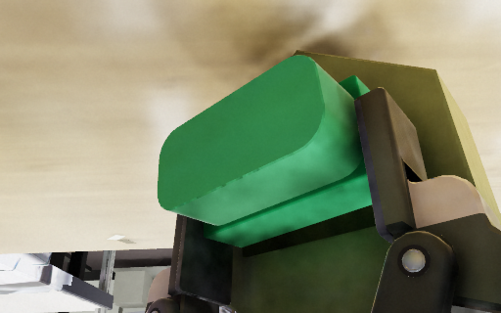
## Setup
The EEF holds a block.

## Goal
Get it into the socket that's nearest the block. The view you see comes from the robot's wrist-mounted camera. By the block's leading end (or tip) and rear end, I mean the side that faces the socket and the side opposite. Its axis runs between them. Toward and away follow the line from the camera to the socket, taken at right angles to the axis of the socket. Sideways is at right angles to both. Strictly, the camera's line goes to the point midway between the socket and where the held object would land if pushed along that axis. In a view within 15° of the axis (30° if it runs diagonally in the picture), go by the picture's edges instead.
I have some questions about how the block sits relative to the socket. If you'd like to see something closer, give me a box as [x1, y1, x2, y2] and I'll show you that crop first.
[160, 3, 470, 313]
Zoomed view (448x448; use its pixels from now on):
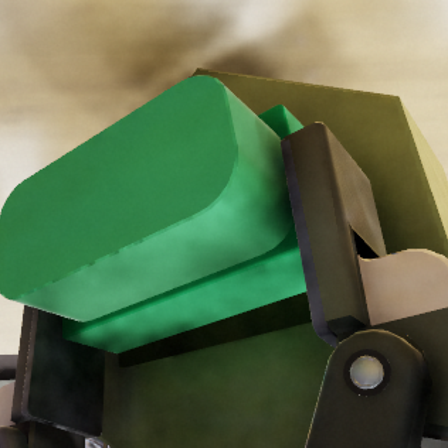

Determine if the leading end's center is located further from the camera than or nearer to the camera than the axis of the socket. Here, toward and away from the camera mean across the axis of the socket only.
Further

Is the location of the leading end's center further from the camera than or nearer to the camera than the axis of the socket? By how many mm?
2 mm further

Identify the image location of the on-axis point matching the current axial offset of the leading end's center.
(210, 269)

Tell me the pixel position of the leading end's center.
(211, 256)

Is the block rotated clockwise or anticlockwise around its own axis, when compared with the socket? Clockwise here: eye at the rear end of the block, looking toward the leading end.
Anticlockwise

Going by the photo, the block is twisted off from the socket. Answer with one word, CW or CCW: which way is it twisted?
CCW

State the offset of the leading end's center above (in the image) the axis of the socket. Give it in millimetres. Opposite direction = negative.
+3

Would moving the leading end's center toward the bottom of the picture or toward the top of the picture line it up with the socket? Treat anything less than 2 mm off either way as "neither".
Down

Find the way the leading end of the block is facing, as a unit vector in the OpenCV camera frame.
[0.65, 0.34, 0.68]

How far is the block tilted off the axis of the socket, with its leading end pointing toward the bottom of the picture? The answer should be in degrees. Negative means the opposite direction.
-1

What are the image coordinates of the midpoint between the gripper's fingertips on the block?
(176, 213)

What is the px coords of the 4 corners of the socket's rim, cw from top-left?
(116, 253), (338, 165), (374, 306), (118, 369)

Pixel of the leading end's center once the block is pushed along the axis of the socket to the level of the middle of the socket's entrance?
(221, 262)

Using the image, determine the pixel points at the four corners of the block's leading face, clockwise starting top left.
(109, 244), (322, 143), (361, 273), (115, 354)

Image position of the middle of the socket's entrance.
(220, 275)
